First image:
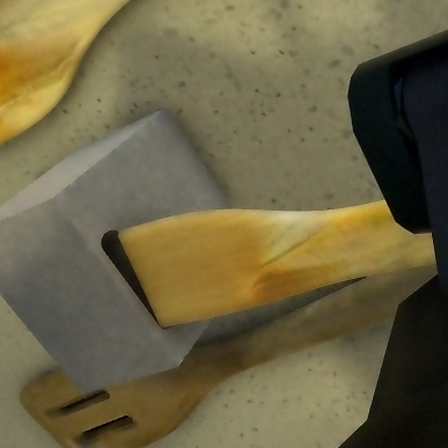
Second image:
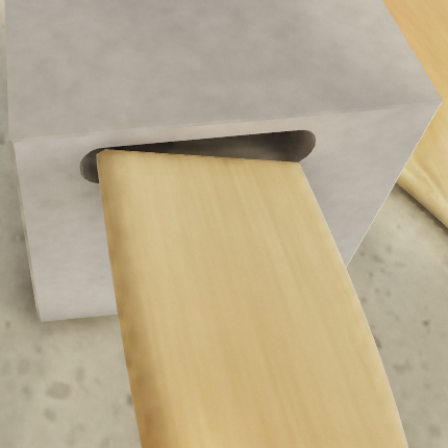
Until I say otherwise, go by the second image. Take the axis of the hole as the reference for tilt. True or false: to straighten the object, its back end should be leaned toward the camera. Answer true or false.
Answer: false

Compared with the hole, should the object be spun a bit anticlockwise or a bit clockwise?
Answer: anticlockwise

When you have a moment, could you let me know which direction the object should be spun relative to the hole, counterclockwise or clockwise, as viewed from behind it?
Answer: Counterclockwise

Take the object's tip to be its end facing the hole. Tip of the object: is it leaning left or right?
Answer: Left.
